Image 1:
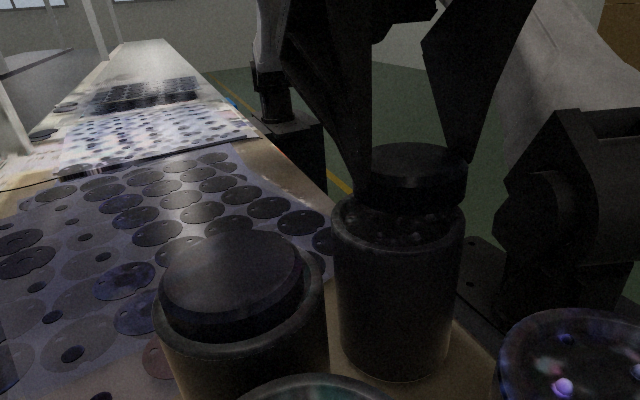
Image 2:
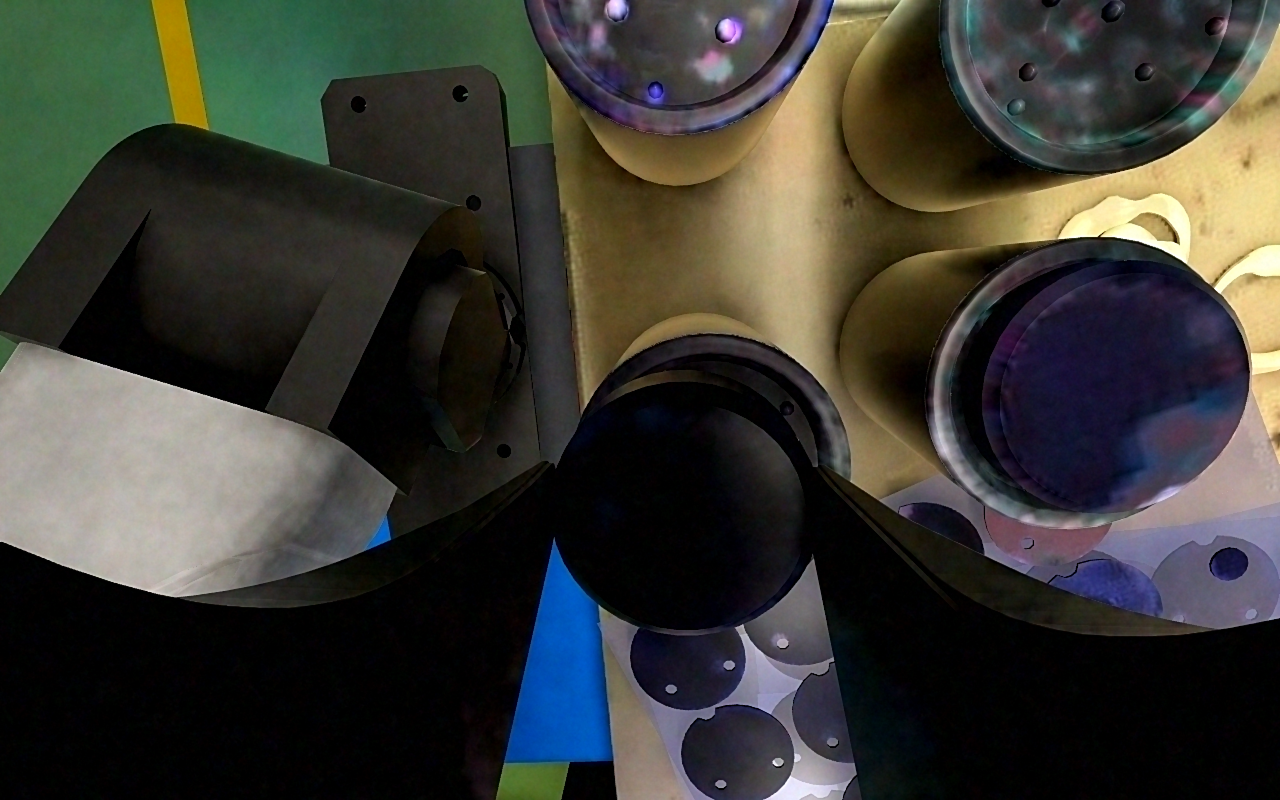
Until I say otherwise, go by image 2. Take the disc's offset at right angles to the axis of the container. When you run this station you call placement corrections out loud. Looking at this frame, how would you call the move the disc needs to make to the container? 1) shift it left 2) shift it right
2

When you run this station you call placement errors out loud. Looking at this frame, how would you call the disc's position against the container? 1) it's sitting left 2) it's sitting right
1

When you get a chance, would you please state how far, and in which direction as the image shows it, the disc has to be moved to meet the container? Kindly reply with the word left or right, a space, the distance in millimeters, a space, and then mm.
right 6 mm

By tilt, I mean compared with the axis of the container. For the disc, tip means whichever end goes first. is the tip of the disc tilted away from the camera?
no

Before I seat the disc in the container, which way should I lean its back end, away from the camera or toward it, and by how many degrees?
Toward the camera, by 2 degrees.

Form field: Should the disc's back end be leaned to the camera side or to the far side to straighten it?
The back end should be leaned 2° to the camera side.
